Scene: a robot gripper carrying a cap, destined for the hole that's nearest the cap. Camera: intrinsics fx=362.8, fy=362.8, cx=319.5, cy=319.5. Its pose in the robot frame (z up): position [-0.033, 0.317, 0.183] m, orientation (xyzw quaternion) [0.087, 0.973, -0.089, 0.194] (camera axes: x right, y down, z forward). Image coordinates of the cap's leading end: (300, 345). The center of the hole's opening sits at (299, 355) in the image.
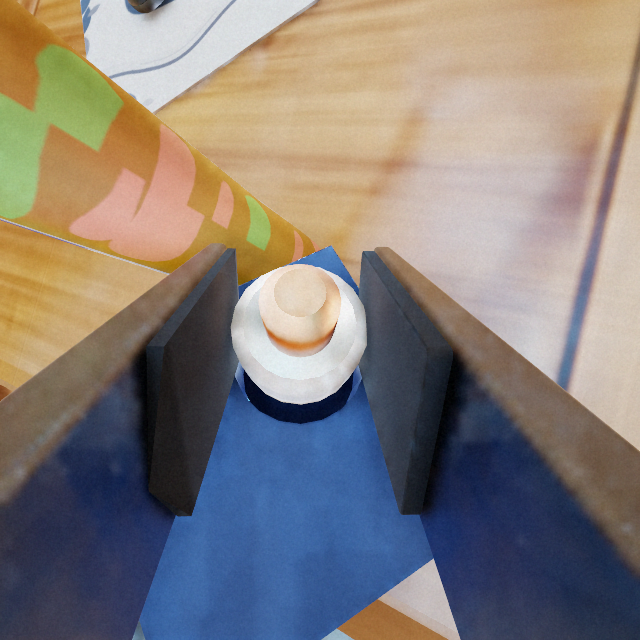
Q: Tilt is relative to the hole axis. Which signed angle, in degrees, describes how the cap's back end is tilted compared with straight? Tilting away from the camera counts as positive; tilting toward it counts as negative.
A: -2.5°

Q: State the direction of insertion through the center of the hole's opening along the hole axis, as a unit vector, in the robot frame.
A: [0.47, 0.16, -0.87]

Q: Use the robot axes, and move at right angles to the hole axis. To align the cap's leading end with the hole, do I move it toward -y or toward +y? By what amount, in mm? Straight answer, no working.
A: +y, 2 mm

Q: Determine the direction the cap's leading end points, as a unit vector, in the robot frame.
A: [0.45, 0.12, -0.88]

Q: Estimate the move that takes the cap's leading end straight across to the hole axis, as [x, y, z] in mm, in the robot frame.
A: [0.1, 1.6, 0.3]

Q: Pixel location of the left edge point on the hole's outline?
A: (233, 352)

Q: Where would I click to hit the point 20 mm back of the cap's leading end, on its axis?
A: (300, 321)

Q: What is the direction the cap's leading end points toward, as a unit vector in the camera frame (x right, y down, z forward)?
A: [-0.05, 0.33, 0.94]

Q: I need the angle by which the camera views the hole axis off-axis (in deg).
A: 16.1 degrees

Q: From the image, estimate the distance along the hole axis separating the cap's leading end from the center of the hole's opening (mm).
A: 4 mm

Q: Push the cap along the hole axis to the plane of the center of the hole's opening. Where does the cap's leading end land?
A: (300, 350)
